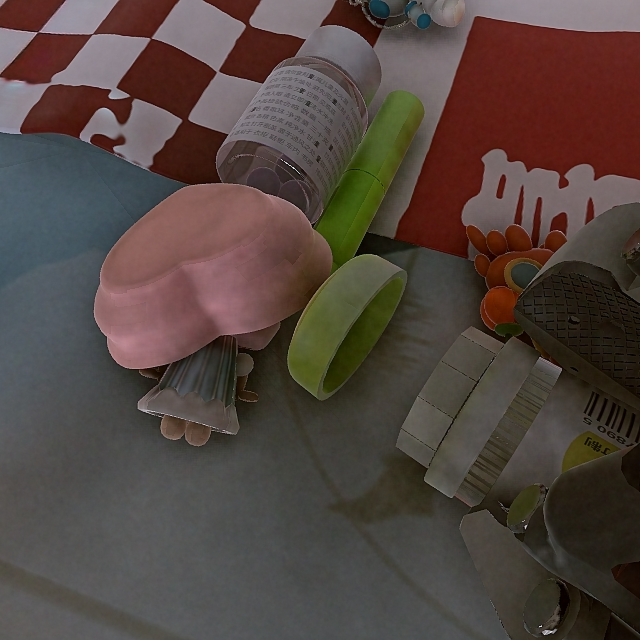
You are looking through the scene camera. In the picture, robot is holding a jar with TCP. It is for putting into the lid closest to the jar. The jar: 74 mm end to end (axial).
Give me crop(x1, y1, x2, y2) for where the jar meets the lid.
crop(220, 180, 600, 560)
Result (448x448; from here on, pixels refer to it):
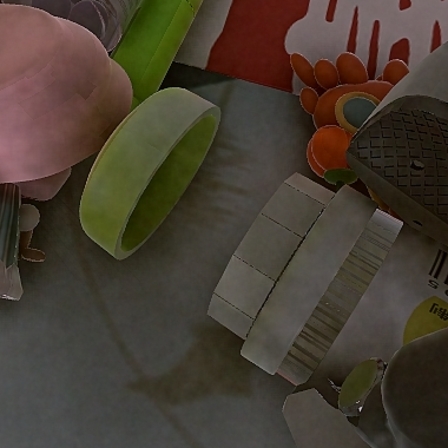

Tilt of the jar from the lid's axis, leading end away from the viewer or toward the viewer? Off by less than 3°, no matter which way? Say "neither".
away

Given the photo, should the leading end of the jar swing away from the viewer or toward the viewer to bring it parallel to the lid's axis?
toward
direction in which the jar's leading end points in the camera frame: [-0.79, -0.49, 0.38]
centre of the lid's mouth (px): (169, 184)
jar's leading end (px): (253, 245)

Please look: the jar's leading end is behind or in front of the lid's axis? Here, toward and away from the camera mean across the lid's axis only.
in front
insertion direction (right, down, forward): [-0.79, -0.54, 0.29]
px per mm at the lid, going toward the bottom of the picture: 4.2
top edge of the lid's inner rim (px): (215, 117)
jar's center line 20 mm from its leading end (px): (337, 296)
